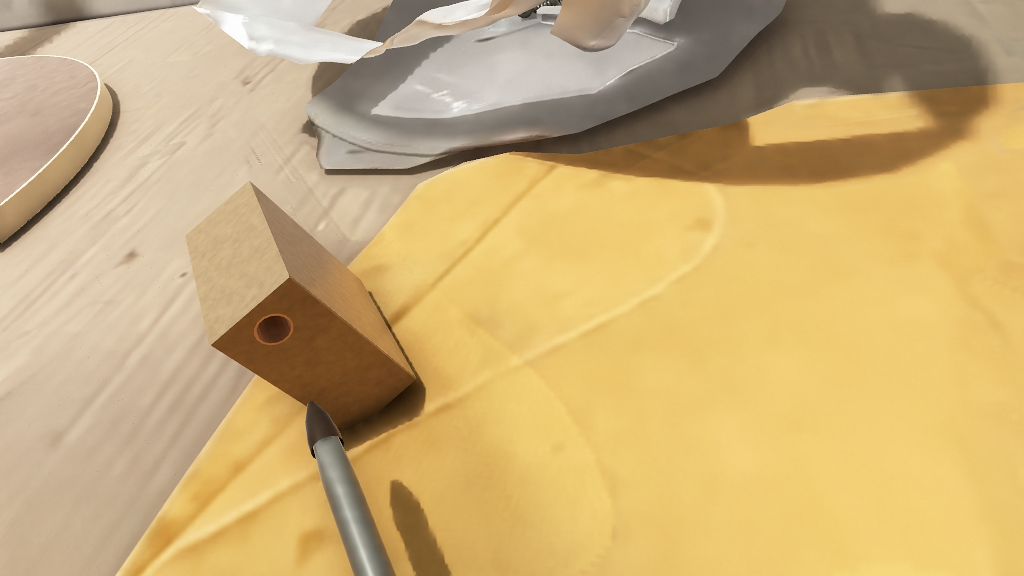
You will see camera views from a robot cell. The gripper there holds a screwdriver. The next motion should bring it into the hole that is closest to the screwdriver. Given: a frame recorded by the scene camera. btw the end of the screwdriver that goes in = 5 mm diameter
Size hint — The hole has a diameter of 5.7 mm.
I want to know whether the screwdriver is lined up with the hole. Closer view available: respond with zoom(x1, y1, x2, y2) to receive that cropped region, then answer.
zoom(150, 240, 460, 550)
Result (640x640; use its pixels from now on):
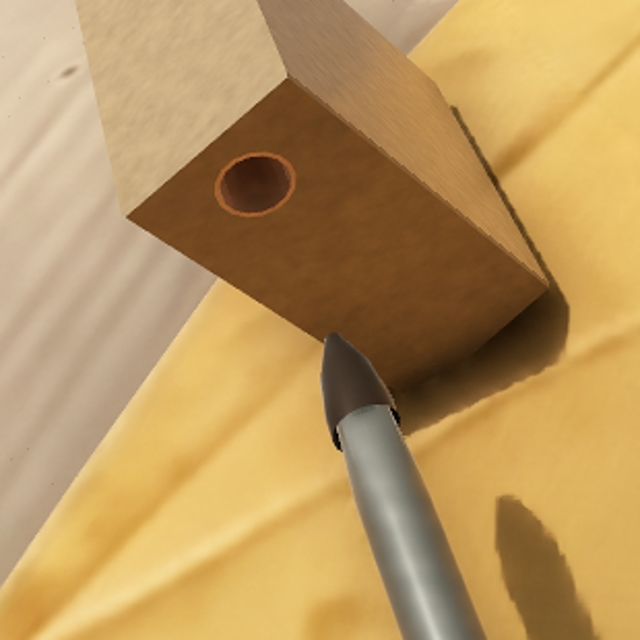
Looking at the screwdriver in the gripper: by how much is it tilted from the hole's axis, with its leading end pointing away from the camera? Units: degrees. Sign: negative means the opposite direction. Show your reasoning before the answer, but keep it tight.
Leading end at (332, 338)
20 mm back along its center line: (404, 531)
If it were straight, that would be at (400, 523)
The difference has a component of 9.1 px away from the camera
At about 9.31 px/mm, that's 9.1 / 9.31 = 1.0 mm
Its back end leans asin(1.0 / 20) = 3° that way, so its leading end points towards the camera
Answer: -3
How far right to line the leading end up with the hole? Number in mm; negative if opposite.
-1.6
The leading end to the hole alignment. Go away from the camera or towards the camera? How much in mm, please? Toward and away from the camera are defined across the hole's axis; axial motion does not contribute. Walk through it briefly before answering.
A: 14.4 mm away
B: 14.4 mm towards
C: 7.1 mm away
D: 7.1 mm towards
Leading end at (332, 338), hole at (255, 184)
Gap along the axis ≈ 13.2 mm
Pushed straight in, it lands at (296, 240)
Its miss has a component of 66.3 px away from the camera
Scale that way ≈ 9.35 px/mm
Offset = 66.3 / 9.35 = 7.1 mm
Answer: D
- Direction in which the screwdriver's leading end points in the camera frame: [-0.46, -0.55, 0.70]
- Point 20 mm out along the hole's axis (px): (309, 339)
